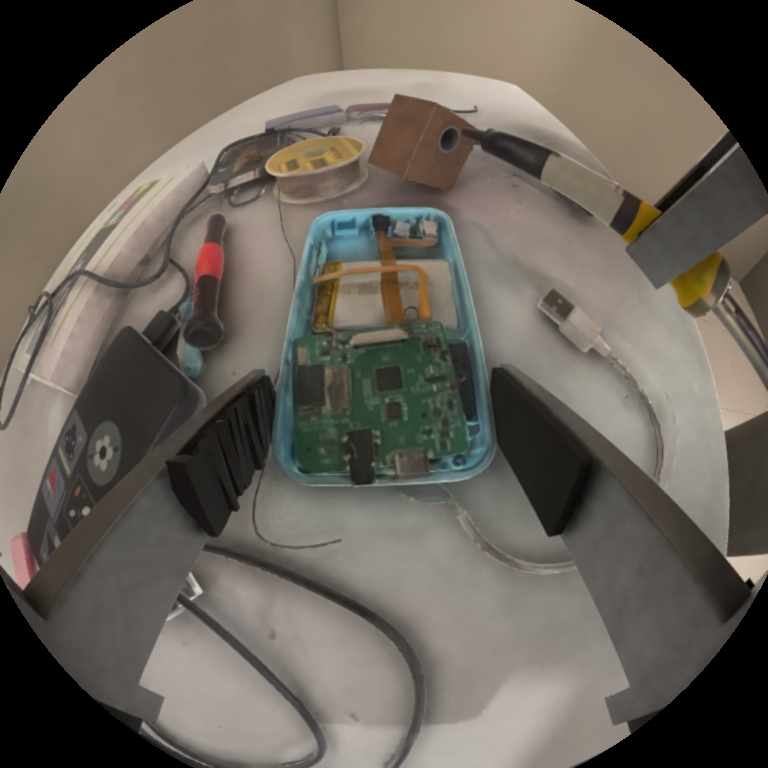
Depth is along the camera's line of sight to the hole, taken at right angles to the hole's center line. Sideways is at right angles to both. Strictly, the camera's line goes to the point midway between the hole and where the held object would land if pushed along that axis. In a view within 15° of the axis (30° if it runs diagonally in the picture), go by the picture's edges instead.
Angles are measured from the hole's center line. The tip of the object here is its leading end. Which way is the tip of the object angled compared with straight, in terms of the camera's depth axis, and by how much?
Toward the camera, 6°
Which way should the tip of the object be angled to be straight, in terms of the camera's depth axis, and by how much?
Away from the camera, 6°
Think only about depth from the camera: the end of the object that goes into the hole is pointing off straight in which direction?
Toward the camera
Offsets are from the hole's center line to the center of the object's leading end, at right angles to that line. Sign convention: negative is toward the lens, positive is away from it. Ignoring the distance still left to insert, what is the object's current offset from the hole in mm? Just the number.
-5
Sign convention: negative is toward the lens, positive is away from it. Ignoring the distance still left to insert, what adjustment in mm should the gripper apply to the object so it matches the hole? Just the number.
5
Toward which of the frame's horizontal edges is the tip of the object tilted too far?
Toward the bottom edge
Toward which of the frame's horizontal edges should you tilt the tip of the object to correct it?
Toward the top edge
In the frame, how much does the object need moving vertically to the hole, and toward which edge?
7 mm, toward the bottom edge
